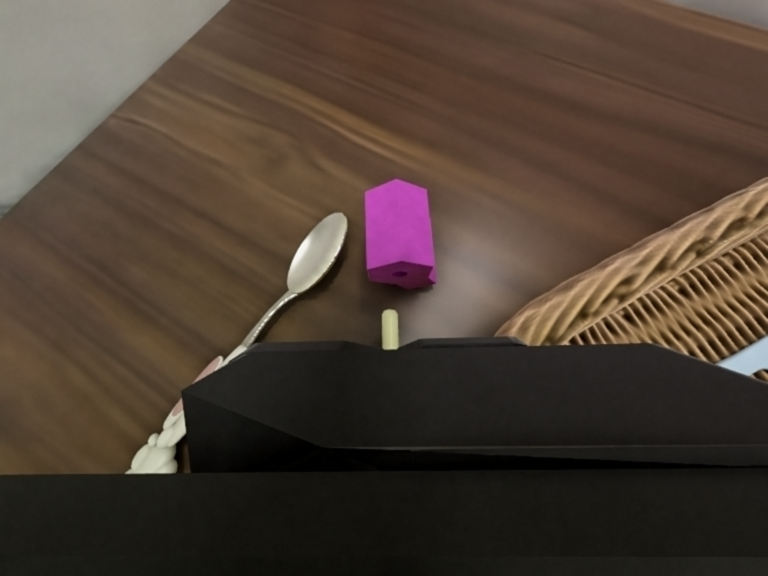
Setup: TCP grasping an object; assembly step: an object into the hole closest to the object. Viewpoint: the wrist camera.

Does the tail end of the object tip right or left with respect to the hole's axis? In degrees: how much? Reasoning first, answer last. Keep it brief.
Leading end at (389, 310)
10 mm back along its center line: (390, 331)
If it were straight, that would be at (390, 331)
The difference has a component of 0.4 px left
At about 2.19 px/mm, that's 0.4 / 2.19 = 0.2 mm
Its tail end leans asin(0.2 / 10) = 1° that way, so its leading end points right
Final answer: Left, 1 deg

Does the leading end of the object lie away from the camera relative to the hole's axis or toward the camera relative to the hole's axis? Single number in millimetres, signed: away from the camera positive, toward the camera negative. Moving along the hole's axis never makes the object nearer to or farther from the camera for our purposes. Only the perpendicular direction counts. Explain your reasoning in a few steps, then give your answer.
Leading end at (389, 310), hole at (399, 274)
Gap along the axis ≈ 18.2 mm
Pushed straight in, it lands at (388, 273)
Its miss has a component of 1.1 px toward the camera
Scale that way ≈ 0.67 px/mm
Offset = 1.1 / 0.67 = 1.6 mm
Final answer: -1.6

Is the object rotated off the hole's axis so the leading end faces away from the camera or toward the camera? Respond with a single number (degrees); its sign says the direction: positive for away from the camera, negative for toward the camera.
+6

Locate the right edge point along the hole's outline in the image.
(407, 273)

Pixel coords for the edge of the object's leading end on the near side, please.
(389, 308)

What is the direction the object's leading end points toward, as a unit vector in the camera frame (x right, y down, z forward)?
[-0.02, -0.93, 0.37]

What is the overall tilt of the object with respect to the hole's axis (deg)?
6 deg
